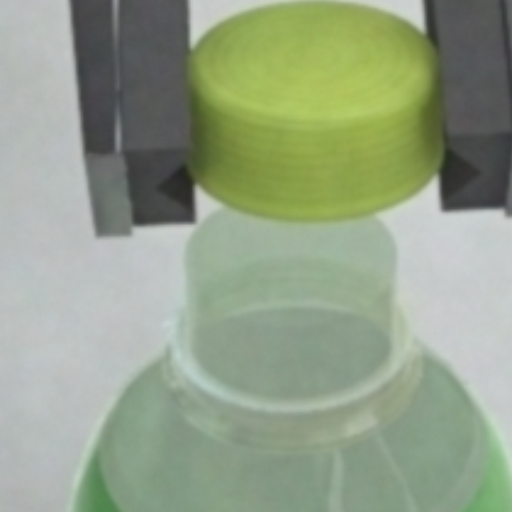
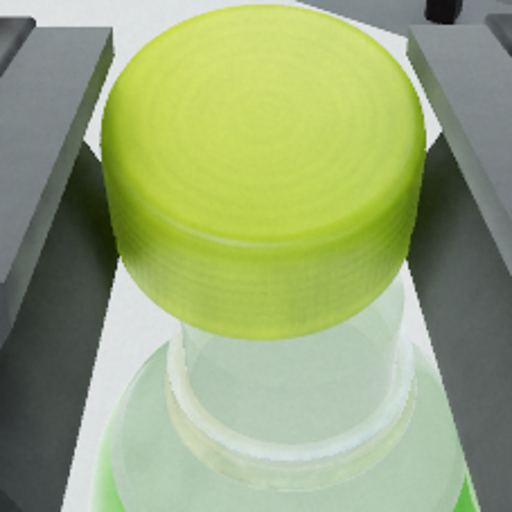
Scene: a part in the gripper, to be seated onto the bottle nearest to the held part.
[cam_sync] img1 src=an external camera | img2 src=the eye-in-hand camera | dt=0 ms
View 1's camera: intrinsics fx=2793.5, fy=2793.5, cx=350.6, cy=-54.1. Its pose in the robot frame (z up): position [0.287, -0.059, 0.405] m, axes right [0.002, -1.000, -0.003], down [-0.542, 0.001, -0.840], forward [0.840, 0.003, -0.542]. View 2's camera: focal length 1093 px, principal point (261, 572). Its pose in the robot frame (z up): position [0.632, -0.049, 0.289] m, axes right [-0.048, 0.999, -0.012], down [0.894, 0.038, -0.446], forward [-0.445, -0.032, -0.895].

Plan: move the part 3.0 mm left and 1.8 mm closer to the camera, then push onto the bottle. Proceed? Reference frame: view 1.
No. Swing the part's tail end 5° closer to the camera, pivoting on its leading end. Then make that move, and guide it straight on.
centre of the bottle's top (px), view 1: (290, 255)
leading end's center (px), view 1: (314, 151)
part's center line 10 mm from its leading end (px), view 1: (312, 78)
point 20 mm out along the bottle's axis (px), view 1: (288, 121)
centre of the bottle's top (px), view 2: (291, 294)
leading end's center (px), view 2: (263, 213)
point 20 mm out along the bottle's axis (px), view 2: (294, 155)
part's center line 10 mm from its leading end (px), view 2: (262, 140)
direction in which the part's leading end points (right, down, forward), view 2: [0.00, 0.36, 0.93]
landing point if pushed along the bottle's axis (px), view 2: (264, 306)
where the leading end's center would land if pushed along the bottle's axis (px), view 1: (315, 246)
